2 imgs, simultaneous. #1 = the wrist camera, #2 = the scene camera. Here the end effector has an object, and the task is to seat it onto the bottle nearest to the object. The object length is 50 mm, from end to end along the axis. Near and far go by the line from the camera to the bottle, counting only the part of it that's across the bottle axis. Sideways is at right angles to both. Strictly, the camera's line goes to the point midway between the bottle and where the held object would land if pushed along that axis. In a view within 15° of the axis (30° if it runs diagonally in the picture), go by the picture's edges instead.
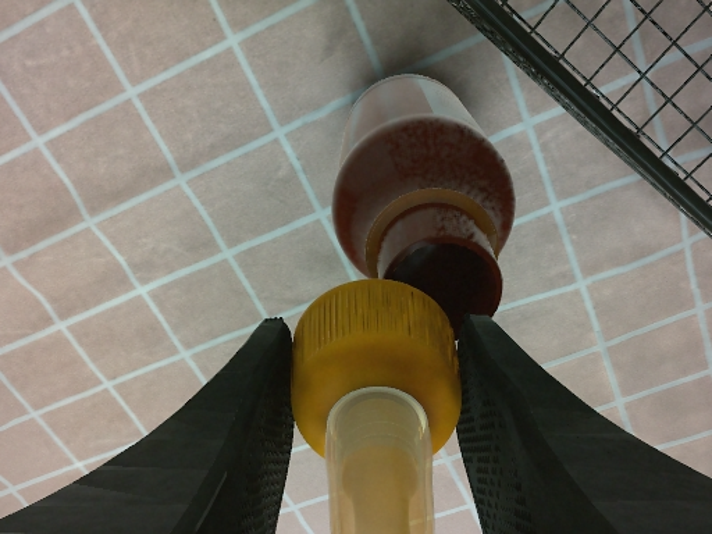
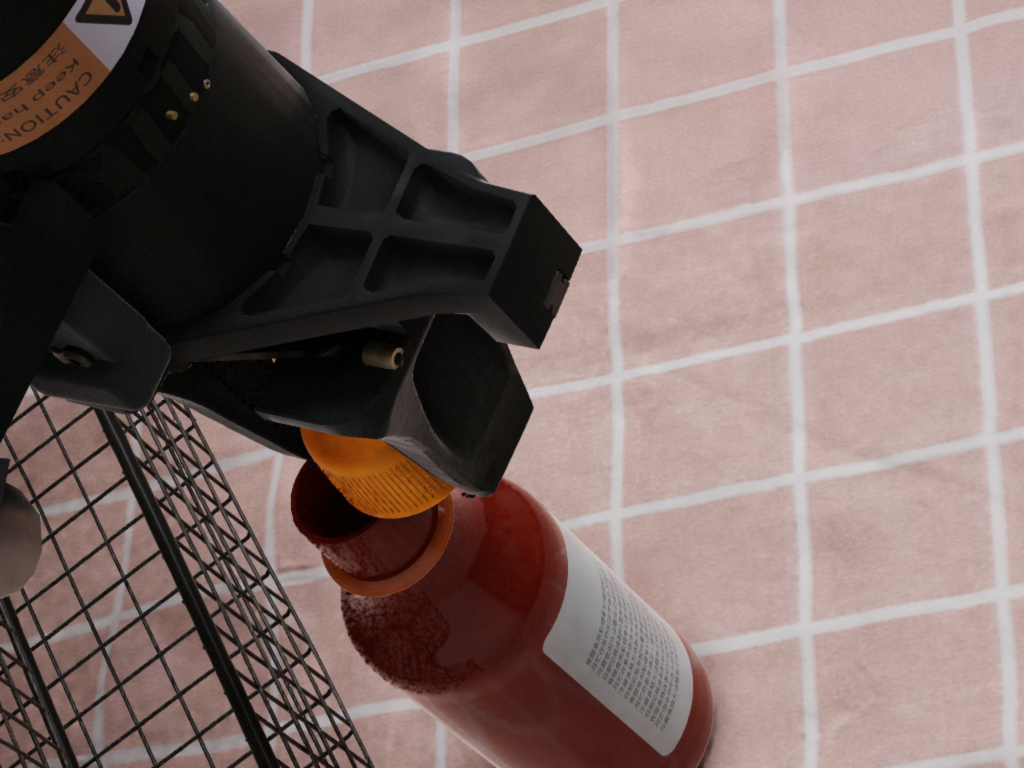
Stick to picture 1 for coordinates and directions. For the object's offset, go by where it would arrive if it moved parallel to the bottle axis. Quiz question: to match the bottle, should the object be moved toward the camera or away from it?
Toward it
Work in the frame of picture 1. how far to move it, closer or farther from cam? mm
closer, 8.9 mm
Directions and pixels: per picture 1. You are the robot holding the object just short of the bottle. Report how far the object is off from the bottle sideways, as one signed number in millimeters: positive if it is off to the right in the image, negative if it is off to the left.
-14.8 mm
